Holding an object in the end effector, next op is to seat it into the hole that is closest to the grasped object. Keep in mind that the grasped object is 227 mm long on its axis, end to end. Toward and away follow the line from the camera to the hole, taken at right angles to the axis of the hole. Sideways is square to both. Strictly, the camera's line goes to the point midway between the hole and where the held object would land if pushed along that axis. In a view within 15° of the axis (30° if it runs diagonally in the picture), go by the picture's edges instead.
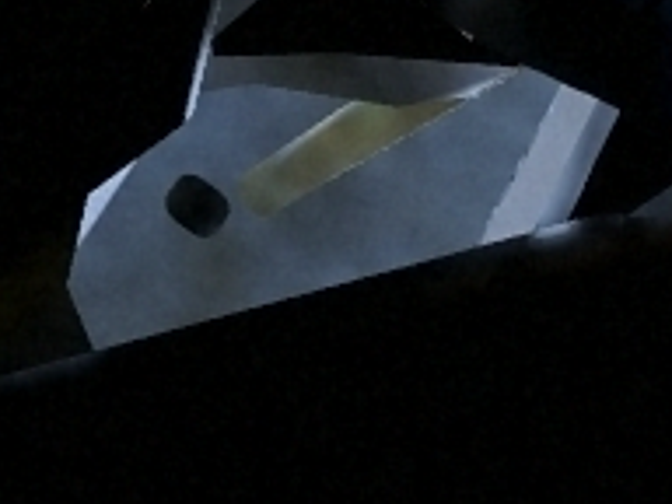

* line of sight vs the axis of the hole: 38°

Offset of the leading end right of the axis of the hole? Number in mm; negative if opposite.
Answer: 3.4
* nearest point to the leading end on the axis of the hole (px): [217, 181]
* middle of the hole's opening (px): [197, 205]
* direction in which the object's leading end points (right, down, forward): [-0.46, 0.33, 0.83]
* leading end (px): [259, 192]

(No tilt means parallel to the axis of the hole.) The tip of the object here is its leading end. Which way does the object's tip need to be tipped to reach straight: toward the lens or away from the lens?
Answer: Toward the lens, by 6°.

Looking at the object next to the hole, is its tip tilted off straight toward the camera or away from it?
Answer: Its tip is tilted off away from the camera.

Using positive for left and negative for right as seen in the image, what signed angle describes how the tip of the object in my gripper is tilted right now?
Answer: 10°
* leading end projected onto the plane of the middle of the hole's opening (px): [238, 216]
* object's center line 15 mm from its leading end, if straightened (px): [332, 108]
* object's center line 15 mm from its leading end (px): [345, 139]
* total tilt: 11°
